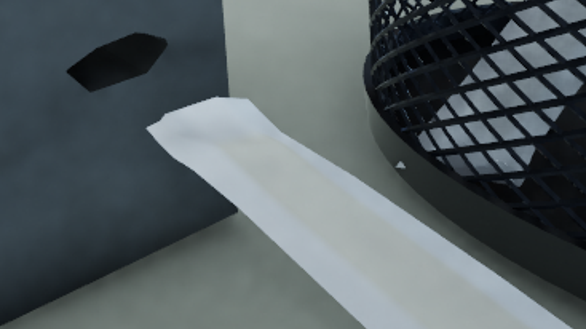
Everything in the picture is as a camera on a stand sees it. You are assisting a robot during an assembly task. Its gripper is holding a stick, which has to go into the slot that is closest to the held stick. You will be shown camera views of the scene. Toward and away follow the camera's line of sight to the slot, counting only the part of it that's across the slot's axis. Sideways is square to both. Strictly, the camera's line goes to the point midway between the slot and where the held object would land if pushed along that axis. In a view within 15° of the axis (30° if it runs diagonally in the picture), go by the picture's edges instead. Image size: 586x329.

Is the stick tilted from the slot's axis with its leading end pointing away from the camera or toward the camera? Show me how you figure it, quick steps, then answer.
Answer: Leading end at (194, 113)
20 mm back along its center line: (364, 253)
If it were straight, that would be at (398, 238)
The difference has a component of 20.6 px toward the camera
At about 9.3 px/mm, that's 20.6 / 9.3 = 2.2 mm
Its back end leans asin(2.2 / 20) = 6° that way, so its leading end points away from the camera
Answer: Away
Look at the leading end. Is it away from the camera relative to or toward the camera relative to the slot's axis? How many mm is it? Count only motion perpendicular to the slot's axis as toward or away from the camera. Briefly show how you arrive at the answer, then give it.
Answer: Leading end at (194, 113), slot at (118, 60)
Gap along the axis ≈ 14.2 mm
Pushed straight in, it lands at (105, 59)
Its miss has a component of 11.5 px toward the camera
Scale that way ≈ 7.25 px/mm
Offset = 11.5 / 7.25 = 1.6 mm
Answer: Toward, 1.6 mm
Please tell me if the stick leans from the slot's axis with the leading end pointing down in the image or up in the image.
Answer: Up
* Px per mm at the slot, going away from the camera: 7.2
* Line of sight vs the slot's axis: 41°
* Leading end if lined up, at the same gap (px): (208, 113)
